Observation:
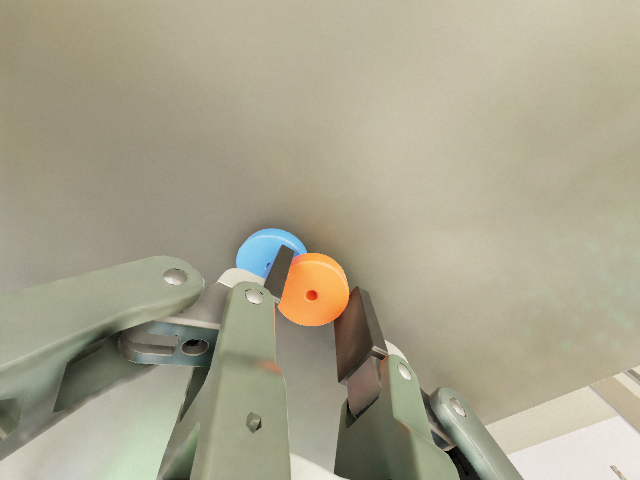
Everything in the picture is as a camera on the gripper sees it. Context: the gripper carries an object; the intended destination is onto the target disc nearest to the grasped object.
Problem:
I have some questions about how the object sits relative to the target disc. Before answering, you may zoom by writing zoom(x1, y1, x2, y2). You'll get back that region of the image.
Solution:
zoom(190, 140, 480, 430)
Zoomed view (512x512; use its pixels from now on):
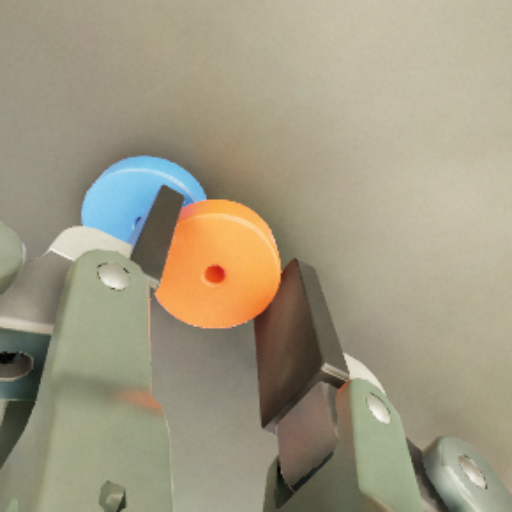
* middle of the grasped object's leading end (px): (215, 255)
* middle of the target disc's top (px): (144, 225)
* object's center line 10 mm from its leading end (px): (214, 275)
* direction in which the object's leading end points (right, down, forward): [-0.01, -0.36, 0.93]
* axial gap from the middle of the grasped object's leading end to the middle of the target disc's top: 2.0 mm
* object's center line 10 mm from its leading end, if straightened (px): (213, 277)
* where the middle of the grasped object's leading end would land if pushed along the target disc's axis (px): (215, 250)
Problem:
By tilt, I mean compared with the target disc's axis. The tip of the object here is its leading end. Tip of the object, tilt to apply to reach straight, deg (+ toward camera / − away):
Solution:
3°
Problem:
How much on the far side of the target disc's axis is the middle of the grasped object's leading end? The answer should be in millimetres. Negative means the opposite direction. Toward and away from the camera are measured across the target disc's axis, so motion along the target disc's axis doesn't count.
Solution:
+2.7
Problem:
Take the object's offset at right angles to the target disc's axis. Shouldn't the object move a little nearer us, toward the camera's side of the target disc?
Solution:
Yes
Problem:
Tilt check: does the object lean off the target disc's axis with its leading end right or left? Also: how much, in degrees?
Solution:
1° left
